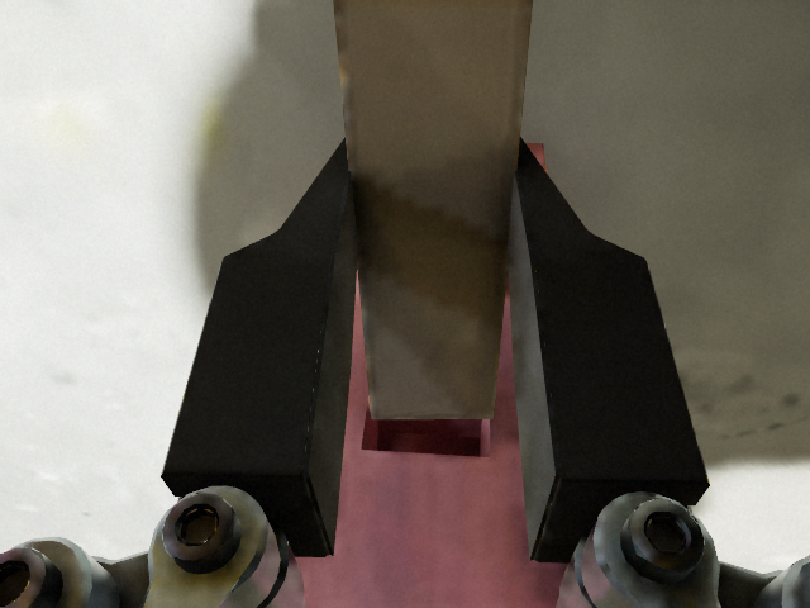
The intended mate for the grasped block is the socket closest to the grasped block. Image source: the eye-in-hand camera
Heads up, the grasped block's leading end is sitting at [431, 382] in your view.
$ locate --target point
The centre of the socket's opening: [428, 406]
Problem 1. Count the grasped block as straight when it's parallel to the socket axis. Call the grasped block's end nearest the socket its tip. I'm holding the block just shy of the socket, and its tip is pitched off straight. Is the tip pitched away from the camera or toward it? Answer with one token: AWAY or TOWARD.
TOWARD

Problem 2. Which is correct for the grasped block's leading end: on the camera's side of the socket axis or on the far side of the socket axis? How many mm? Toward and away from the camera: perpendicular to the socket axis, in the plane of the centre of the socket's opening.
2.2 mm to the camera's side

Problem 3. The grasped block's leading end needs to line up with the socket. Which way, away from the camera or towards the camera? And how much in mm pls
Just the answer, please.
2.2 mm away

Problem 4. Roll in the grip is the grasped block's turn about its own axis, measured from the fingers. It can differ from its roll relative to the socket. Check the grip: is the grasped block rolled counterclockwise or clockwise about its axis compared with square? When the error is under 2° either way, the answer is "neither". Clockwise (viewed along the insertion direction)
neither

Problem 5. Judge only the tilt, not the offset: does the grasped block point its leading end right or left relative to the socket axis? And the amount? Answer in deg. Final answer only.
1.0° right

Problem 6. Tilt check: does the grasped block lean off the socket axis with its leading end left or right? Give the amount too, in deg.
1.0° right

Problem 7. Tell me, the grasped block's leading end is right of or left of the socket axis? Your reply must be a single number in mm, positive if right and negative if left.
0.5

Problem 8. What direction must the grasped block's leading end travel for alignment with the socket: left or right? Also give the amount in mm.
0.5 mm left

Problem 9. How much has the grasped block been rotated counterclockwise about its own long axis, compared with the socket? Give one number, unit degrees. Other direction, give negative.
3.6

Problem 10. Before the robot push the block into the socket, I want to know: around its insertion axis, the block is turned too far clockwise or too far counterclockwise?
Too far counterclockwise
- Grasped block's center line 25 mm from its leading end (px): [431, 280]
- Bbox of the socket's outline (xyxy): [360, 362, 490, 457]

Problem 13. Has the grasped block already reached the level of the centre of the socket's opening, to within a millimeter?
No
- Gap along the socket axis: 11.6 mm
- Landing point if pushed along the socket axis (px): [430, 415]
